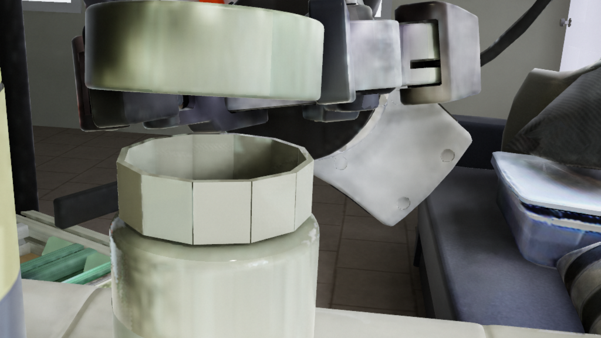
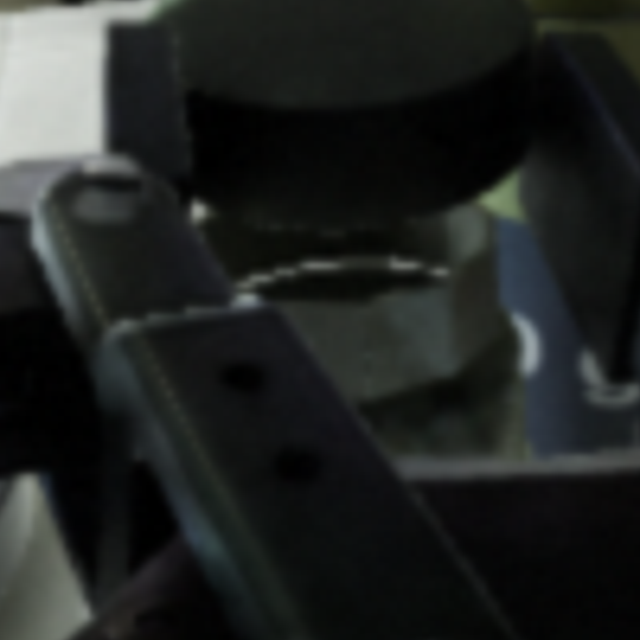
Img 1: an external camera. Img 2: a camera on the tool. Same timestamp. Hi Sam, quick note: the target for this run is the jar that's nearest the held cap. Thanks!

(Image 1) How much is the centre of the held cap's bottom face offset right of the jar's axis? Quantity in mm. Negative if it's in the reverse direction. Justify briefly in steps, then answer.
Leading end at [205, 94], jar at [216, 153]
Gap along the axis ≈ 12.0 mm
Pushed straight on, it lands at [205, 155]
Its miss has a component of 10.5 px left
Scale that way ≈ 5.1 px/mm
Offset = 10.5 / 5.1 = 2.1 mm
=> -2.1
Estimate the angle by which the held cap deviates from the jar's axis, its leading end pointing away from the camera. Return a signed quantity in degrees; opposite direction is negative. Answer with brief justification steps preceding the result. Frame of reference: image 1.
If it were straight, the held cap would be seen about 81° from end-on
It's seen about 89° from end-on
Its top leans 89 - 81 = 8° farther from the camera, so its leading end points closer to the camera
=> -8
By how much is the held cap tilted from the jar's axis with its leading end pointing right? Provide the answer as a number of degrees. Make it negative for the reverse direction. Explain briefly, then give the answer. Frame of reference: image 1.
Leading end at [205, 94]
10 mm back along its center line: [207, 41]
If it were straight, that would be at [205, 41]
The difference has a component of 1.9 px right
At about 5.38 px/mm, that's 1.9 / 5.38 = 0.4 mm
Its top leans asin(0.4 / 10) = 2° that way, so its leading end points left
=> -2
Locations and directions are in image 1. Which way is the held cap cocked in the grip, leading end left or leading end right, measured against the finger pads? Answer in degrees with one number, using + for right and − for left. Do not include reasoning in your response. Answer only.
-8
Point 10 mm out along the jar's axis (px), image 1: [216, 104]
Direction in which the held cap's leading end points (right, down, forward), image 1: [-0.05, 0.99, 0.12]
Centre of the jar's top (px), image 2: [335, 235]
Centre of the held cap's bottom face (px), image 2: [341, 132]
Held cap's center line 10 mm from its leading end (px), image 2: [336, 53]
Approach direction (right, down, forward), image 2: [0.11, 0.96, 0.25]
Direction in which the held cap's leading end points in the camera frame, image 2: [0.11, 0.91, 0.40]
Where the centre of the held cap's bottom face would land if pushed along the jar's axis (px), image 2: [348, 228]
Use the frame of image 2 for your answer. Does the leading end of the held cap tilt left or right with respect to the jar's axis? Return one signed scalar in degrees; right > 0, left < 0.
-1
